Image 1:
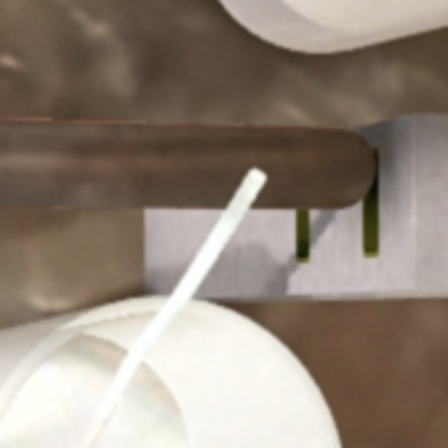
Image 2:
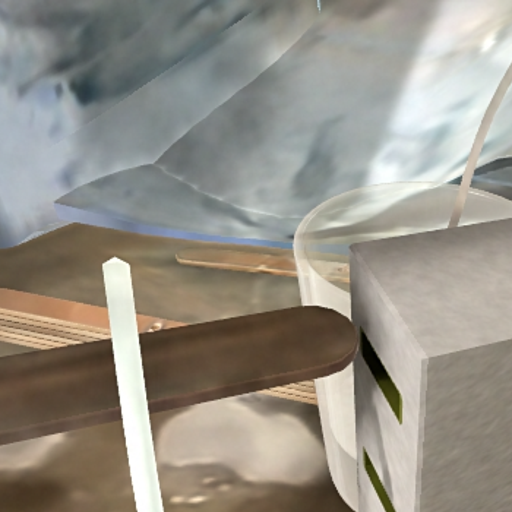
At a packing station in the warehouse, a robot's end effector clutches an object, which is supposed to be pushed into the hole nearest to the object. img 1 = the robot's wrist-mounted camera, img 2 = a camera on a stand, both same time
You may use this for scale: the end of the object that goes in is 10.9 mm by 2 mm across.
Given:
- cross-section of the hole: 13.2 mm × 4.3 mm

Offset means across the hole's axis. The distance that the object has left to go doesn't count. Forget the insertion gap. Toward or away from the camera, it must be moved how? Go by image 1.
Away from the camera
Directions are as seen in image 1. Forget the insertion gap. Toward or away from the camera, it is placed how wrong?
Too much toward the camera
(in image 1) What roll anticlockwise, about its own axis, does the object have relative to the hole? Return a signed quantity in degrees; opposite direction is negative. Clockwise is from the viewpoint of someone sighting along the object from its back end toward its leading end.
-7
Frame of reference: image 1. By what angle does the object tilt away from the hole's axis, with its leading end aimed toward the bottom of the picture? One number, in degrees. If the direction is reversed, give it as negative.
0
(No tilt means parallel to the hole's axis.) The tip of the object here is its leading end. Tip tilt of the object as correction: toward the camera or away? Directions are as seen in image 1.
As correction, the tip should be tilted 2° toward the camera.
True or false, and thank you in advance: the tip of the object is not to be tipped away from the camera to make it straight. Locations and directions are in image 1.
True
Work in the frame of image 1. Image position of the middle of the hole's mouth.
(370, 202)
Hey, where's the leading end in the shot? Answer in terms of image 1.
(373, 169)
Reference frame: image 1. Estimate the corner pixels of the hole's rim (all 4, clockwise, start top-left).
(363, 155), (377, 152), (378, 250), (363, 252)
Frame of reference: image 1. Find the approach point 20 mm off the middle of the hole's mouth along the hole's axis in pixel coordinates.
(234, 199)
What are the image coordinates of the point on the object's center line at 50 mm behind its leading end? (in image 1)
(14, 161)
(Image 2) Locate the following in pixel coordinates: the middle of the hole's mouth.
(379, 373)
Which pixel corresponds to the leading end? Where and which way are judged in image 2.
(356, 332)
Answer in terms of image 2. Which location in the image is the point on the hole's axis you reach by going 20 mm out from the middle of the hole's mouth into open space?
(209, 413)
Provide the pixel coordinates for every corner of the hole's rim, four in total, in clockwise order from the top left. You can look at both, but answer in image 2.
(361, 328), (400, 394), (399, 421), (362, 355)
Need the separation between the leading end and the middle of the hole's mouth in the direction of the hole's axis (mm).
1.4 mm
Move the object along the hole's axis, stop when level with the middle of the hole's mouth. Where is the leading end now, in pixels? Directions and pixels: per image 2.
(367, 329)
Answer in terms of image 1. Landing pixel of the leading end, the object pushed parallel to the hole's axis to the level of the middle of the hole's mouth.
(382, 169)
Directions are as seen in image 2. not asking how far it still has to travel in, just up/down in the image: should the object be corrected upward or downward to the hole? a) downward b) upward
a
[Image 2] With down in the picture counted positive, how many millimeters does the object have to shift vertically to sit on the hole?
5.5 mm
